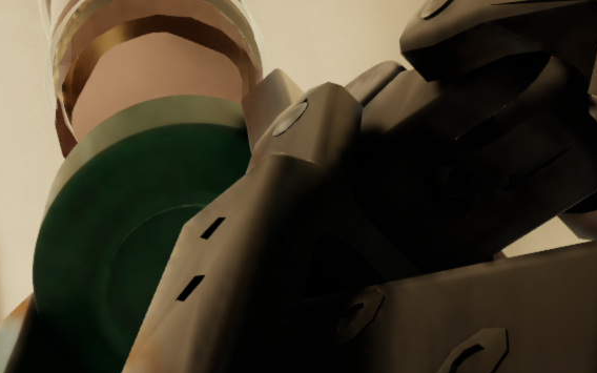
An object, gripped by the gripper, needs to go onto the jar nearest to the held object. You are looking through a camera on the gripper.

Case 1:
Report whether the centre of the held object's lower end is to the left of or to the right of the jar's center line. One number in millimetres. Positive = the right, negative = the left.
1

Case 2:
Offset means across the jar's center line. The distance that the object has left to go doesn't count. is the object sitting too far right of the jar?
yes

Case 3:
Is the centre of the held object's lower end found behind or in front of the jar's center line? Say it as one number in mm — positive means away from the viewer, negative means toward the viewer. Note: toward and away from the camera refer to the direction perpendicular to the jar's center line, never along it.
5

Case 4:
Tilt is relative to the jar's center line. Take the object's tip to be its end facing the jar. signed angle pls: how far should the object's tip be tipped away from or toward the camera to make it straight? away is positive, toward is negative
-2°

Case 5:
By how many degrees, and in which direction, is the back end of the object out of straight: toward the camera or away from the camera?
2°, toward the camera

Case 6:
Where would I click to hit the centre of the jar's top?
(161, 120)

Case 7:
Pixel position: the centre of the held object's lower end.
(185, 230)

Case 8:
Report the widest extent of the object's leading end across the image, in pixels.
285 px

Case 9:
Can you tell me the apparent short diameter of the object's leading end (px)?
264 px

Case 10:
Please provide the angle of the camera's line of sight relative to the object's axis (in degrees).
23°

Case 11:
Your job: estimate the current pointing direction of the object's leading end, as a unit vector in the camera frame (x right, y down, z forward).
[-0.06, -0.24, 0.97]

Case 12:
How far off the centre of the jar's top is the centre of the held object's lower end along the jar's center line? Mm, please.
33 mm
